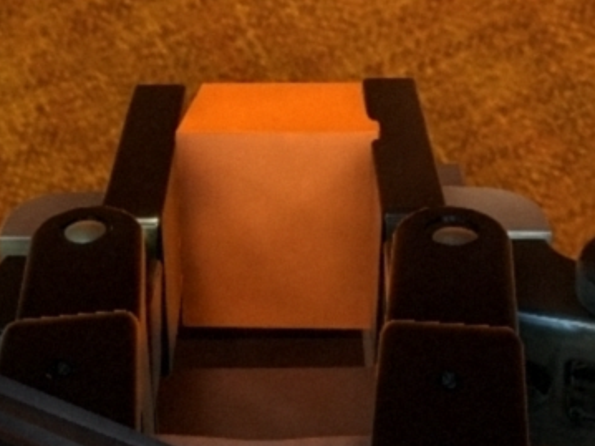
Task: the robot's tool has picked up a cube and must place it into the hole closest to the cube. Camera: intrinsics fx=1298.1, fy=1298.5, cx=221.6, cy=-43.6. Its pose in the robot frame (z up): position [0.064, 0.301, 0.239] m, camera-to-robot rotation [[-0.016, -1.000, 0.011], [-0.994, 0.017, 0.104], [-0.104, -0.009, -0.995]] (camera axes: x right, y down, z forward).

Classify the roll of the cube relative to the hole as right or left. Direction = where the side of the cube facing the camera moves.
Left
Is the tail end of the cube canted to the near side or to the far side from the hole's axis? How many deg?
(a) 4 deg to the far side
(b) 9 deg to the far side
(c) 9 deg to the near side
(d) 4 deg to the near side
b
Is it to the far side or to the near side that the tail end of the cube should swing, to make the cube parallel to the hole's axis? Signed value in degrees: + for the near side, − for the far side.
9
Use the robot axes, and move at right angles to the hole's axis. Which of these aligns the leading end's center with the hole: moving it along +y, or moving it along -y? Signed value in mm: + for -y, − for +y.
-4.3
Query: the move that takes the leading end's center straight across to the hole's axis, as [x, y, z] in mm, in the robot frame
[0.0, 4.3, 0.1]
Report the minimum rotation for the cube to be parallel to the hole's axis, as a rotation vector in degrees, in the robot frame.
[0, -9, 0]
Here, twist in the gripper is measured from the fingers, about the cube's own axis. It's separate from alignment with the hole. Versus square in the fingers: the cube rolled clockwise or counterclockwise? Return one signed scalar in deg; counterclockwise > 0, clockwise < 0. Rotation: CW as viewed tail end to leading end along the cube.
-3
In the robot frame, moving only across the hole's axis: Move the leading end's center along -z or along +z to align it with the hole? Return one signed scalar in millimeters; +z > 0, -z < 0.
0.1
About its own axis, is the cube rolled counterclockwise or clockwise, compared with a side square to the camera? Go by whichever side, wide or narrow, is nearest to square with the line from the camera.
Clockwise
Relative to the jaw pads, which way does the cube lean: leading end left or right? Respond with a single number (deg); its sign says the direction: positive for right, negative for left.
1
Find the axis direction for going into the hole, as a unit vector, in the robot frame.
[-0.95, 0.00, -0.30]
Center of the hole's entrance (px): (257, 303)
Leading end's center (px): (288, 289)
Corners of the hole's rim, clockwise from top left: (160, 249), (361, 246), (373, 367), (137, 369)
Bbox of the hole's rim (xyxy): [137, 246, 373, 369]
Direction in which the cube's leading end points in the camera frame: [0.04, 0.99, 0.14]
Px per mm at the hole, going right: 7.4
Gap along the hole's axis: 2.1 mm
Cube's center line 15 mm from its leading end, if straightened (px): (285, 187)
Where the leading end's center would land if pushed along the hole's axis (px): (289, 303)
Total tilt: 9 deg
